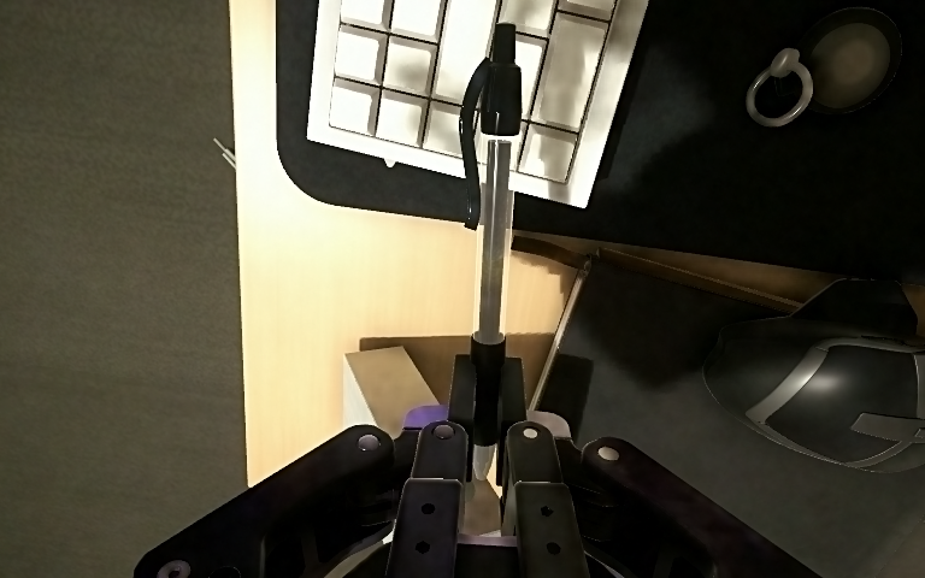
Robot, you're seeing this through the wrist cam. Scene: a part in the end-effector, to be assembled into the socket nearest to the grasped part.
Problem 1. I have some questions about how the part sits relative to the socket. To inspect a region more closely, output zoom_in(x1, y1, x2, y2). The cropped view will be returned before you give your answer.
zoom_in(380, 330, 590, 540)
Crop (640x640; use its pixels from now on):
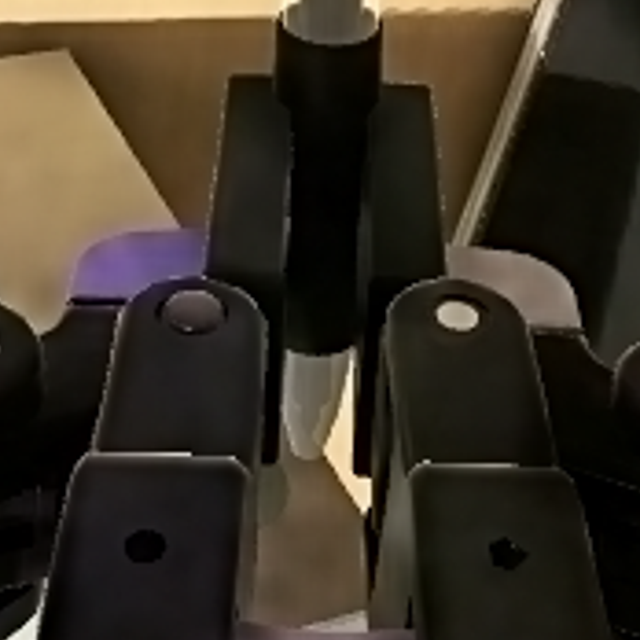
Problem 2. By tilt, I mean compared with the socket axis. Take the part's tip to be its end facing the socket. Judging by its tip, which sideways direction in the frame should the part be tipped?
Left
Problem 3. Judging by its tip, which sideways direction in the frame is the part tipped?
Right
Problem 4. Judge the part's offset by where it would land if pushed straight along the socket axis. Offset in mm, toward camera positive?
1.8 mm
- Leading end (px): [308, 448]
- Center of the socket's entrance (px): [220, 484]
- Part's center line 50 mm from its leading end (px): [327, 63]
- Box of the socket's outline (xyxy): [151, 435, 289, 537]
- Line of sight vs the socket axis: 46.8°
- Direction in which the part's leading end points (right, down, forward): [-0.03, 0.92, 0.39]
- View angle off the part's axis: 48.7°
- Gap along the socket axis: 8.7 mm
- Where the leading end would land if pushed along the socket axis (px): [300, 506]
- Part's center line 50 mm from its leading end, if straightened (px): [359, 68]
